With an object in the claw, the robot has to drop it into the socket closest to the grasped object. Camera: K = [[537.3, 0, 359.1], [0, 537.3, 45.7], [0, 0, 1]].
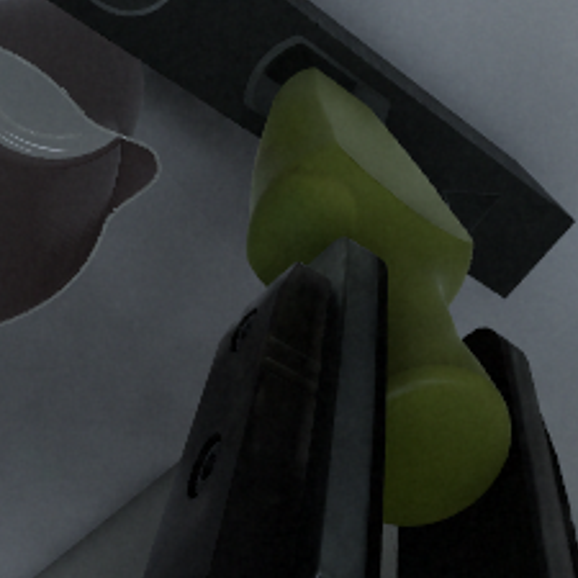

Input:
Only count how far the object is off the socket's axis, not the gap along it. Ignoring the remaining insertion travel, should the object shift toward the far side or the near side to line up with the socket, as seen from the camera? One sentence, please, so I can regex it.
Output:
It should shift toward the near side.

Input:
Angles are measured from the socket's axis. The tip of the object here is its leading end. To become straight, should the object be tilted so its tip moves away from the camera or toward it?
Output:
It should be tilted so its tip moves toward the camera.
